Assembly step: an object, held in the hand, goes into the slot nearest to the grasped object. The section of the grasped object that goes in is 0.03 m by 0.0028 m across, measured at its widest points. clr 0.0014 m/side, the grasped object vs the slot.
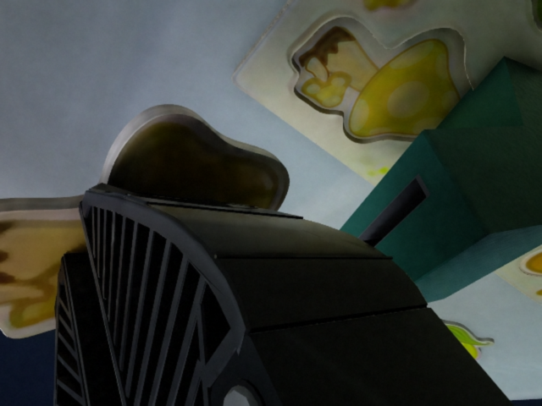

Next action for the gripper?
Swing the object's rear end 15° up in the image, pivoting on its leading end. Roll it 12° clockwise, as seen from its rear end. Shift the object 13 mm down in the image and 3 mm farther from the camera. Then guide it straight in.
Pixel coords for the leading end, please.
[286, 181]
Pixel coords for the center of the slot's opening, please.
[385, 222]
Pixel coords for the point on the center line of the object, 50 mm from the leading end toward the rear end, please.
[57, 270]
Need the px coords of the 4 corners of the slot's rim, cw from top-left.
[415, 177], [426, 197], [361, 258], [354, 241]
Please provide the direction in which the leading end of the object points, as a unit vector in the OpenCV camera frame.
[0.86, -0.35, 0.37]
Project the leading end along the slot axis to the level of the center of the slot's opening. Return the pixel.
[386, 172]
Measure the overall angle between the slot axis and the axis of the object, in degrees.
15°
